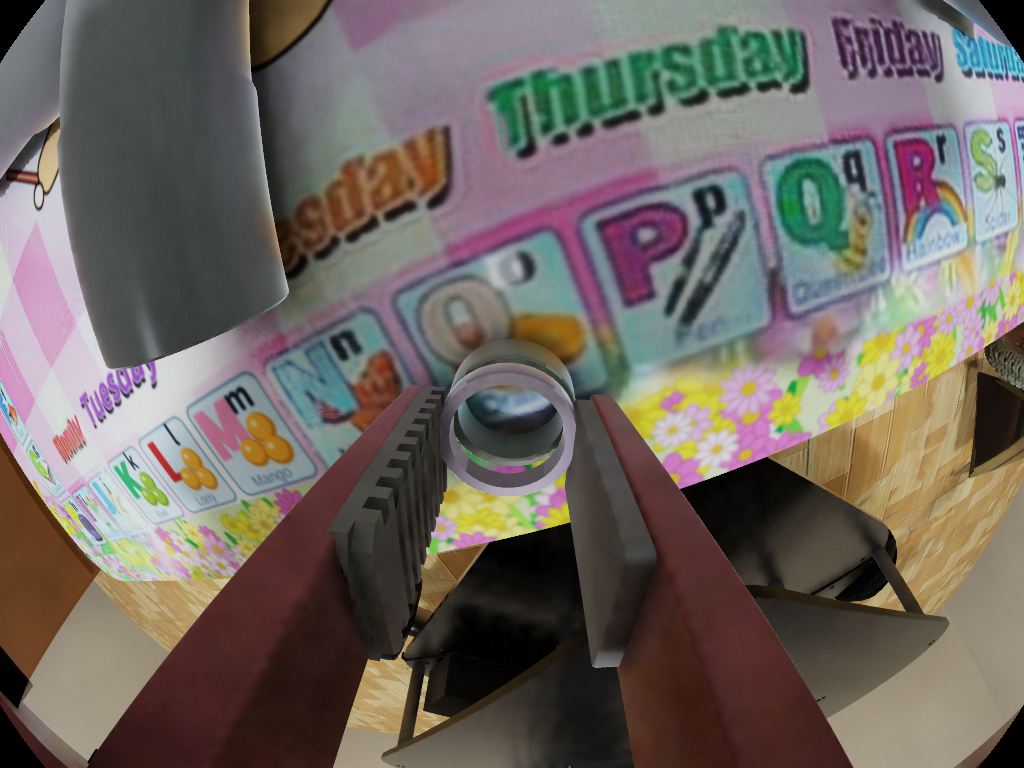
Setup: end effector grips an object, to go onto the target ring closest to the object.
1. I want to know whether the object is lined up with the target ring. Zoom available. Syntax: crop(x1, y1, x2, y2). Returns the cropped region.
crop(400, 310, 630, 540)
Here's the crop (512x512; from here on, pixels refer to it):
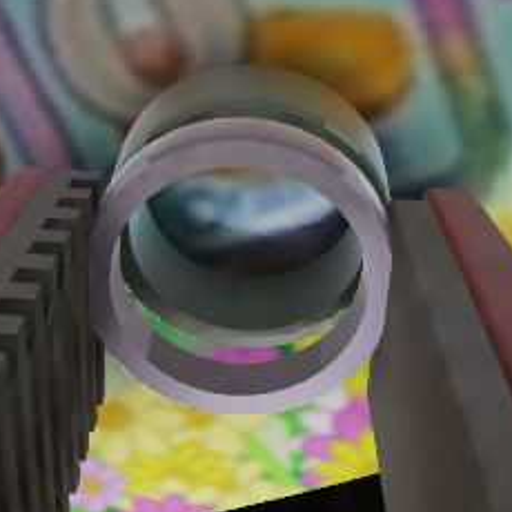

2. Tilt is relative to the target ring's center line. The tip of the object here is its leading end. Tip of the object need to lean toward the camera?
Yes

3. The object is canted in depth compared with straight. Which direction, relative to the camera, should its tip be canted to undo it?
Toward the camera

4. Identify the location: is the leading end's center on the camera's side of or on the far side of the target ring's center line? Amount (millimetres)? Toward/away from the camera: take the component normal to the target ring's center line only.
camera's side, 0.3 mm
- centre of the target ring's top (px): (247, 236)
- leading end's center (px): (240, 260)
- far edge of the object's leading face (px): (230, 385)
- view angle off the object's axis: 26°
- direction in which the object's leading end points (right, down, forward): [0.03, -0.35, 0.94]
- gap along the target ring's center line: 4.1 mm
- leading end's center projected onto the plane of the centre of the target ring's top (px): (243, 233)
